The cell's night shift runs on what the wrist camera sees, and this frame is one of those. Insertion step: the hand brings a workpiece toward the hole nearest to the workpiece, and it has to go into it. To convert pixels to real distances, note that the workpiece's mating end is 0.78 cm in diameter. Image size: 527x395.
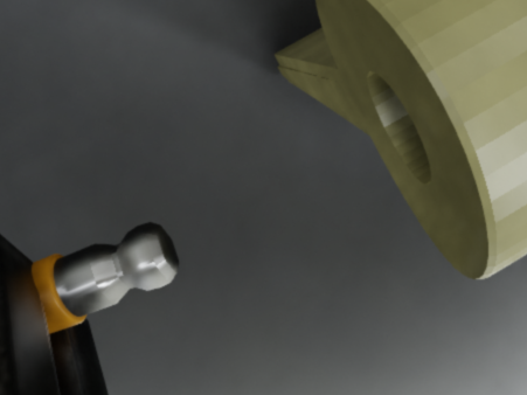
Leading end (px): [169, 248]
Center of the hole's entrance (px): [398, 128]
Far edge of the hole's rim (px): [387, 134]
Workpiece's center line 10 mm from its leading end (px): [81, 283]
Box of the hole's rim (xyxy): [367, 72, 431, 184]
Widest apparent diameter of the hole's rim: 126 px
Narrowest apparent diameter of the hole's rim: 28 px
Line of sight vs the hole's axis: 77 degrees
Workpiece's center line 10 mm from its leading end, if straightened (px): [82, 292]
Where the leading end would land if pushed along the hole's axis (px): [390, 130]
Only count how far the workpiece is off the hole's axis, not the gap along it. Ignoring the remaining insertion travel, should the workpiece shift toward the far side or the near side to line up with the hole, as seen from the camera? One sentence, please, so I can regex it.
It should shift toward the near side.
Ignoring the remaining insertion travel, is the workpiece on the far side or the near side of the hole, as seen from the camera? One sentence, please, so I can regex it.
It is on the far side.
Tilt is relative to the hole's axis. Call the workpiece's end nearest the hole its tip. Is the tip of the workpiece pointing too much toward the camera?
Yes
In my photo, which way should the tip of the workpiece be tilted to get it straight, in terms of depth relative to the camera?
Away from the camera
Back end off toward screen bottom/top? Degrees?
Toward screen top, 5°
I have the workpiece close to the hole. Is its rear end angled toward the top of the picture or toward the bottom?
Top
